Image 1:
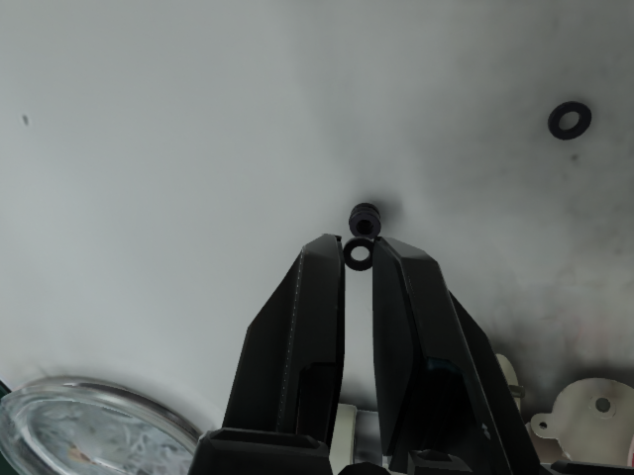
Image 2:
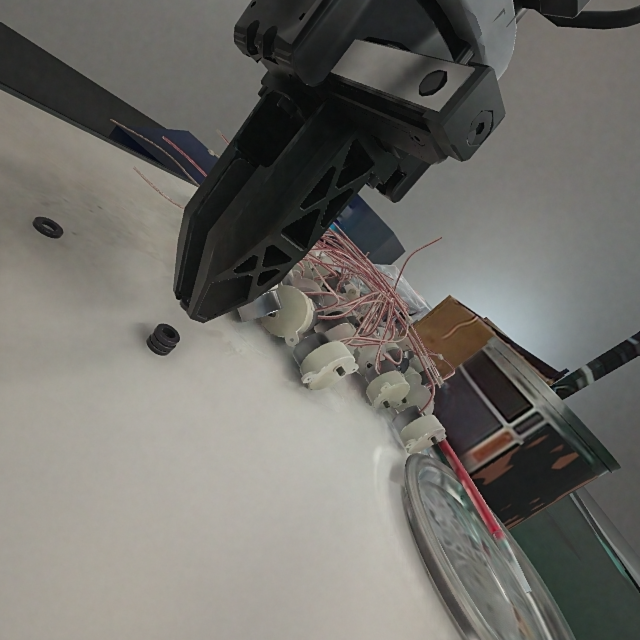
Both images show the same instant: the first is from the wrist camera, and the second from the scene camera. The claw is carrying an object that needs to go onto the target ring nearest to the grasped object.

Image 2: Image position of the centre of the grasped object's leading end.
(192, 307)

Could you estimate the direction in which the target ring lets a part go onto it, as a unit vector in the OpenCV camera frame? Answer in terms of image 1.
[0.18, -0.52, 0.84]

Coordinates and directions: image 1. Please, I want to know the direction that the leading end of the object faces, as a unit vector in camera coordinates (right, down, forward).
[0.05, -0.35, 0.94]

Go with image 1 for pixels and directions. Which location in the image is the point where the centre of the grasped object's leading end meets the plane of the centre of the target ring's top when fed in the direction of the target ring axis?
(364, 226)

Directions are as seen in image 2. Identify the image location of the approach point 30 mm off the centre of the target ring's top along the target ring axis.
(221, 276)

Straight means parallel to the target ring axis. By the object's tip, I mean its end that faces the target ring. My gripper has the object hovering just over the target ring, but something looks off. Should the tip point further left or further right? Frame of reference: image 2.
Further left.

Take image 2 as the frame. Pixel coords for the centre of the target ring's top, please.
(169, 332)

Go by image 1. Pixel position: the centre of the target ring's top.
(365, 227)

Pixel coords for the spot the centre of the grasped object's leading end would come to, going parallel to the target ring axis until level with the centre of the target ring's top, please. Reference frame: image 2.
(168, 333)

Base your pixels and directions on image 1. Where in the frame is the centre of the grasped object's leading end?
(359, 252)

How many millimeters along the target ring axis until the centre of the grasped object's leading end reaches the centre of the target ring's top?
14.0 mm

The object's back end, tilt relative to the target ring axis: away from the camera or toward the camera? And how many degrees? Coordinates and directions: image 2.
Toward, 2°
